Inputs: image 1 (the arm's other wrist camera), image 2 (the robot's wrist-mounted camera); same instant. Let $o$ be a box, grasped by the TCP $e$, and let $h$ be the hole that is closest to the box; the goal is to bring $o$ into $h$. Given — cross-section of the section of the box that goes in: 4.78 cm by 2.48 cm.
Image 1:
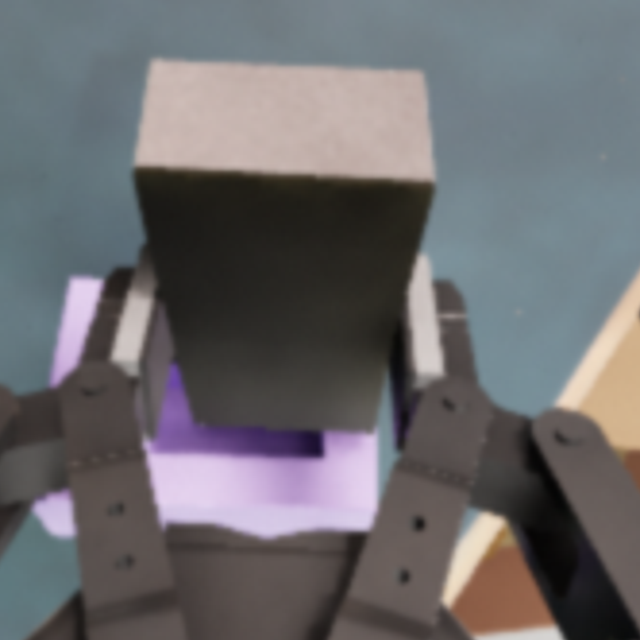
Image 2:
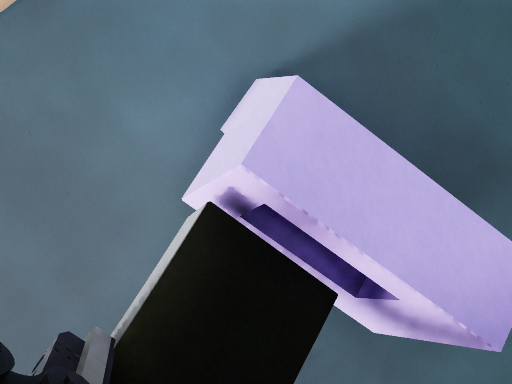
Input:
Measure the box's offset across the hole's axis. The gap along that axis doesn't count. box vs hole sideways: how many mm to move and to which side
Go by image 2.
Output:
14.9 mm, right
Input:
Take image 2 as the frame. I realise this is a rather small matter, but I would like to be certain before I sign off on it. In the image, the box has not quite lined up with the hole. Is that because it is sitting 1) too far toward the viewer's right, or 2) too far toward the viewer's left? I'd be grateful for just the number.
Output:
2
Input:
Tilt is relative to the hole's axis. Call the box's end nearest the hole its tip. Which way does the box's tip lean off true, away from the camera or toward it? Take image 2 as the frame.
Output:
Away
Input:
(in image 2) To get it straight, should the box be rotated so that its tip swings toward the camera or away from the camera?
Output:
Toward the camera
